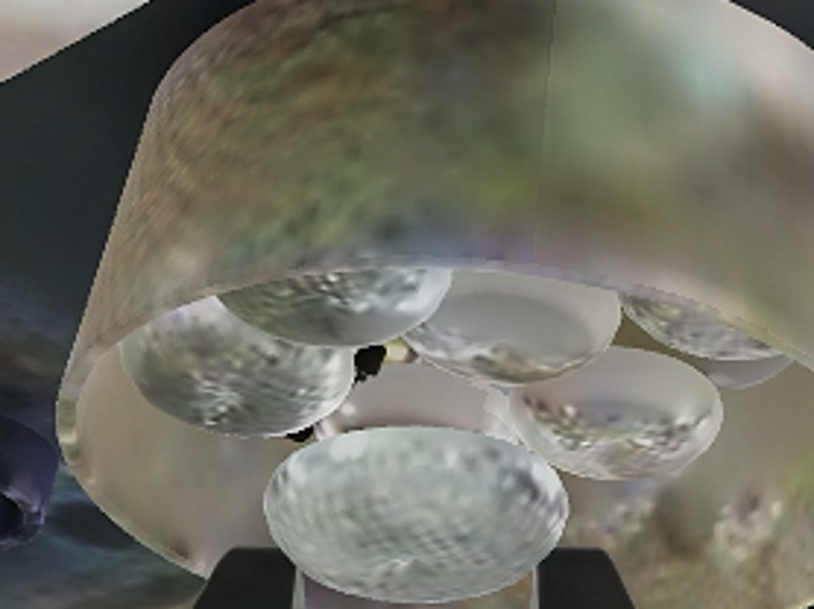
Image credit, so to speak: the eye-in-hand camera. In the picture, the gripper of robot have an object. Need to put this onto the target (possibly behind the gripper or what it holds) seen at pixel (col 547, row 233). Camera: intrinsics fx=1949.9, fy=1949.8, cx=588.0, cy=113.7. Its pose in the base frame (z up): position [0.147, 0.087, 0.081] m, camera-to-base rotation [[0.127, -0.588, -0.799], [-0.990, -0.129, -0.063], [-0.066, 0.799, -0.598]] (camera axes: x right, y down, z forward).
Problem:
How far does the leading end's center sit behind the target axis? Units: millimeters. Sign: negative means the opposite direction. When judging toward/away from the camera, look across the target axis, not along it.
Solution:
-5
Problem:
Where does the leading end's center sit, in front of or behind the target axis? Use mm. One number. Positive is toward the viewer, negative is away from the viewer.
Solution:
5
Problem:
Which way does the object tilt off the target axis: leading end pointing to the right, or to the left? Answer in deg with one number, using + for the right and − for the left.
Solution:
-5
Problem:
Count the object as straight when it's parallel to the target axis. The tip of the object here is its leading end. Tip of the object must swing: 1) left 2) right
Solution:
2
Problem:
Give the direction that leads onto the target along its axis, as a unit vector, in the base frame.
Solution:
[0.00, 0.00, -1.00]
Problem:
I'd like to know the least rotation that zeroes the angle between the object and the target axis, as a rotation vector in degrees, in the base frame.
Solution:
[-5, 0, 0]
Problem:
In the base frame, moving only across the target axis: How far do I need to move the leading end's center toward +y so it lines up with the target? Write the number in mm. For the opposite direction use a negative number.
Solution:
-6
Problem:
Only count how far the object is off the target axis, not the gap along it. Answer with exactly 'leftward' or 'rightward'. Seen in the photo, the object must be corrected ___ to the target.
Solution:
rightward
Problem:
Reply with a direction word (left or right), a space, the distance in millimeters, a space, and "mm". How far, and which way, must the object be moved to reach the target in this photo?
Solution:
right 6 mm
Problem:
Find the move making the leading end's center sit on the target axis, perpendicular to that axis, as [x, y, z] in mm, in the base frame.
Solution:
[-4.4, -5.8, 0.0]
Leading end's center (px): [417, 493]
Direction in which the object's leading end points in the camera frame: [-0.02, -0.81, 0.59]
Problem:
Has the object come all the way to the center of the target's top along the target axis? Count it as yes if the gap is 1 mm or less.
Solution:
No
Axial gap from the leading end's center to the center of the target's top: 20 mm
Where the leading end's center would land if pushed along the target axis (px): [458, 180]
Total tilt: 5°
